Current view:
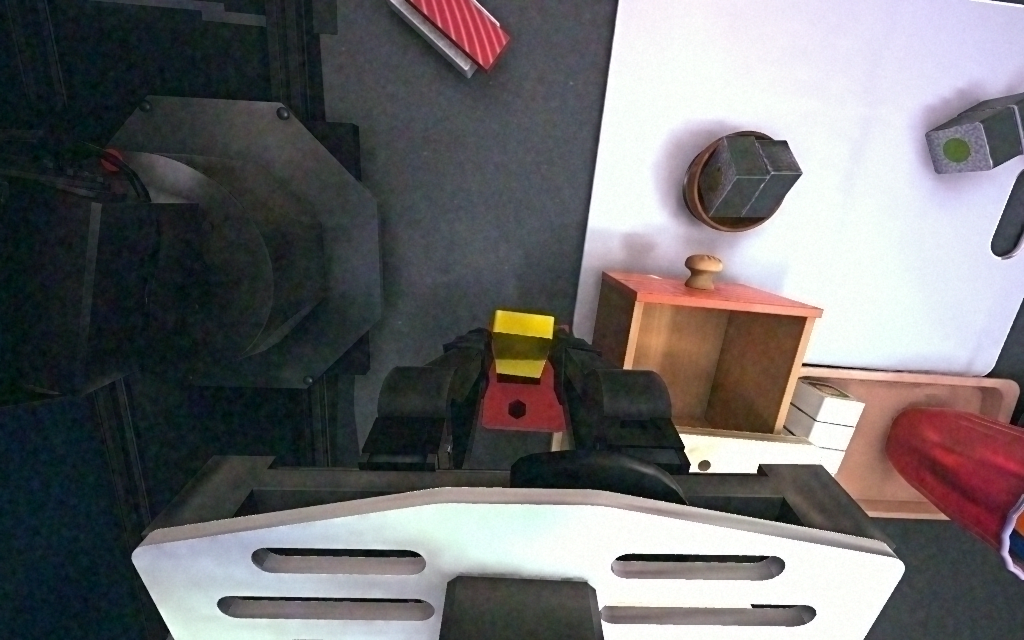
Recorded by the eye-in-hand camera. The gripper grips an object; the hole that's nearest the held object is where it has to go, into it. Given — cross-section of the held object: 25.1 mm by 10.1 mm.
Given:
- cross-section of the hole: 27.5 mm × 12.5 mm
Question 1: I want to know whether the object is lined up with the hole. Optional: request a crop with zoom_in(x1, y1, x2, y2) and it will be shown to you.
zoom_in(460, 300, 570, 410)
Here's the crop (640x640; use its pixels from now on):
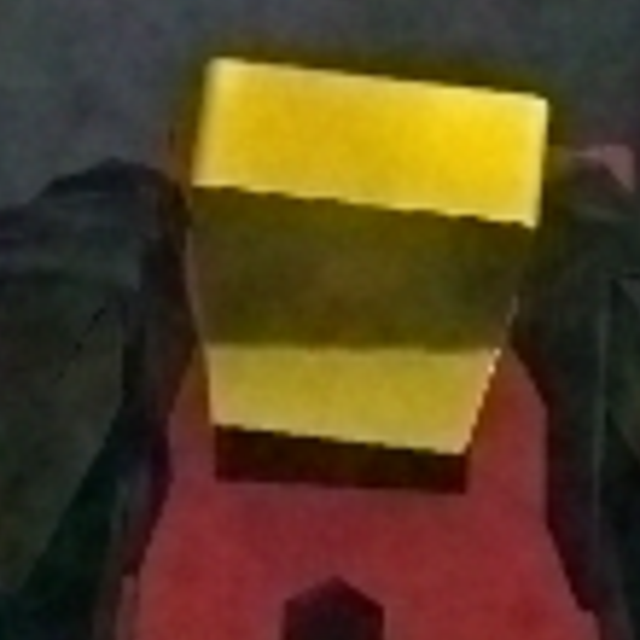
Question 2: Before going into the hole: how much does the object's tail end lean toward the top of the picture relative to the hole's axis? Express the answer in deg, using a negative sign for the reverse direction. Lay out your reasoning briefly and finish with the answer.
Leading end at (342, 392)
50 mm back along its center line: (357, 243)
If it were straight, that would be at (349, 281)
The difference has a component of 38.7 px toward the top of the picture
At about 12.32 px/mm, that's 38.7 / 12.32 = 3.1 mm
Its tail end leans asin(3.1 / 50) = 4° that way, so its leading end points toward the bottom of the picture
Answer: 4
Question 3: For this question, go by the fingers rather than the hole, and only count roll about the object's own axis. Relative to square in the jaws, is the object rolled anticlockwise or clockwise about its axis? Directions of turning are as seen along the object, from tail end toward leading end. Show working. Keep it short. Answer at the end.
Across its leading end, its midline runs from (217, 376) to (468, 407)
Square in the fingers, that would run from (216, 388) to (469, 396)
So it's rolled about 5° clockwise
Answer: Clockwise
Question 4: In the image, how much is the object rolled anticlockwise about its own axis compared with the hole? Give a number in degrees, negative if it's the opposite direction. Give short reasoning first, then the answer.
Across its leading end, its midline runs from (217, 376) to (468, 407)
Matched to the hole, that would run from (216, 384) to (469, 399)
So it's rolled about 4° clockwise
Answer: -4
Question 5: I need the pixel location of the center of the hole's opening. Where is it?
(342, 429)
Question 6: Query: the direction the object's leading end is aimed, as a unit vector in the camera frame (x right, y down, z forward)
[-0.01, 0.34, 0.94]
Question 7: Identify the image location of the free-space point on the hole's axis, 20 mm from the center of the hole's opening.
(344, 397)
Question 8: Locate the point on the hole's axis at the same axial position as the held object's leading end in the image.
(345, 389)
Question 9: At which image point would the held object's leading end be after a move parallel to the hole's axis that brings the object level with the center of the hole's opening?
(340, 431)
